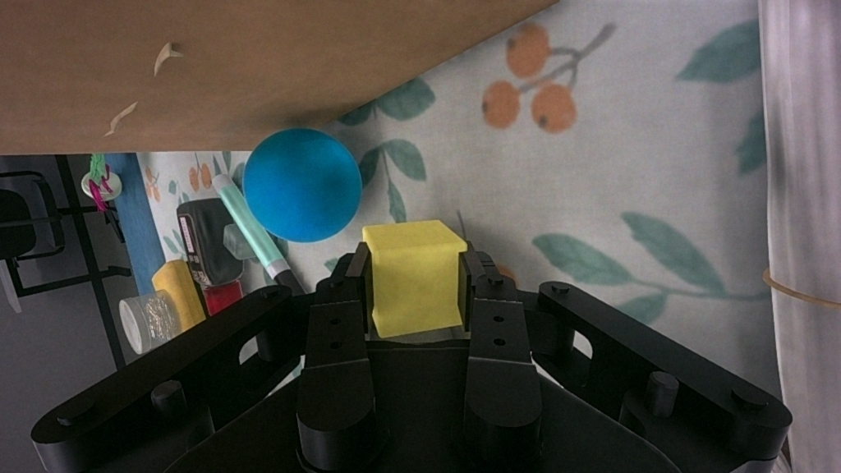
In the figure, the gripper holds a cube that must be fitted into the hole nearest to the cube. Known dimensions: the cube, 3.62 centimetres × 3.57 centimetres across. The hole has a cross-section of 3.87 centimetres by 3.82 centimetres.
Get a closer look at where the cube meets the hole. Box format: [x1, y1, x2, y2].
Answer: [310, 160, 530, 380]
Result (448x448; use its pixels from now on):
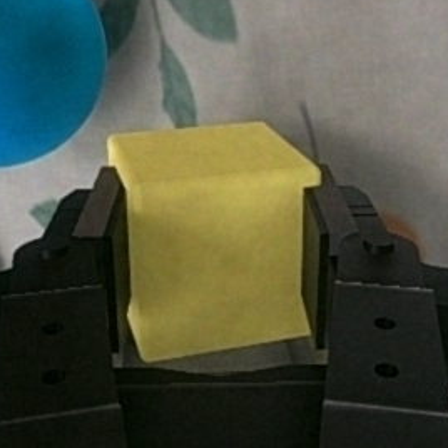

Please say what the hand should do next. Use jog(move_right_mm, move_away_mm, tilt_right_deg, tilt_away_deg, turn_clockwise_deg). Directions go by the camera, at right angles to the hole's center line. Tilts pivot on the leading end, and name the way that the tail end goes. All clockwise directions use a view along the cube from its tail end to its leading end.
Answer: jog(-0.2, -4.6, 0, 2, 12)

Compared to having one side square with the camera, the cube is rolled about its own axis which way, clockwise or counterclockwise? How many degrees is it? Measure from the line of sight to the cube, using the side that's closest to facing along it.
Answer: counterclockwise, 15°

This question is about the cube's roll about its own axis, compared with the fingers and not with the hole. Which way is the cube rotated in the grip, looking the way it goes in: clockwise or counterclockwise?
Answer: counterclockwise

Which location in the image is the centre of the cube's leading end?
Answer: (210, 307)

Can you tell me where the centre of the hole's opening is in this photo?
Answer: (209, 323)

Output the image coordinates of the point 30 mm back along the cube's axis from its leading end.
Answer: (208, 176)

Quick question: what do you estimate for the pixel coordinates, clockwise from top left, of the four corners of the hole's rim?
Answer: (122, 287), (286, 281), (317, 367), (110, 376)

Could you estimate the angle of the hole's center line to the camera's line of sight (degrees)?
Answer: 62°

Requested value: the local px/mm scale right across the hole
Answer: 4.7

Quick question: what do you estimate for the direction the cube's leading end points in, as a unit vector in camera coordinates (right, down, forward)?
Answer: [0.01, 0.95, 0.30]

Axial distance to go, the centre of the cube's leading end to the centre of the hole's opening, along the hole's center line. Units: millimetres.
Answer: 1.3 mm

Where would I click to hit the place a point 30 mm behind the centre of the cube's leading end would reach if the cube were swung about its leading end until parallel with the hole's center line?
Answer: (209, 175)

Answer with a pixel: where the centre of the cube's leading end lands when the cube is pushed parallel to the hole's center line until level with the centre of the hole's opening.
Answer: (210, 313)
